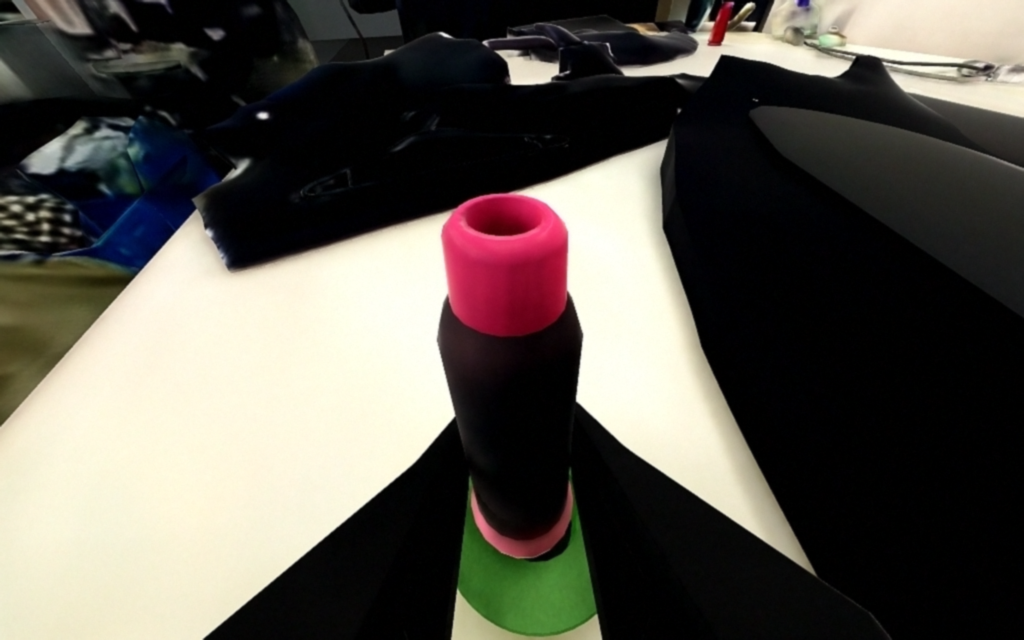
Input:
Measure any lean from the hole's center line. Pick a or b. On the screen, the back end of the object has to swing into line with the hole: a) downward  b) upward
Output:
a

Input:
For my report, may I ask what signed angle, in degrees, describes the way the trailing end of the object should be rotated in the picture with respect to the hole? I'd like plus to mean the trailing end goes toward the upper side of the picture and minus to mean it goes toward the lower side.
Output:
-3°

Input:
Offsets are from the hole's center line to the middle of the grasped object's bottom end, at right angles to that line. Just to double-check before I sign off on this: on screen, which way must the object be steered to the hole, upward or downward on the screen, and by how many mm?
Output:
Upward, 1.9 mm

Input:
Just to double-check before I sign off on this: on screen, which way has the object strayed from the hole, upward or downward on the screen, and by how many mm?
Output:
Downward, 1.9 mm

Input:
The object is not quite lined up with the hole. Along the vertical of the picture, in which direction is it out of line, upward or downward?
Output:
Downward

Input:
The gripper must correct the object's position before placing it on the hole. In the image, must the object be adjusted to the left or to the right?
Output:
To the right
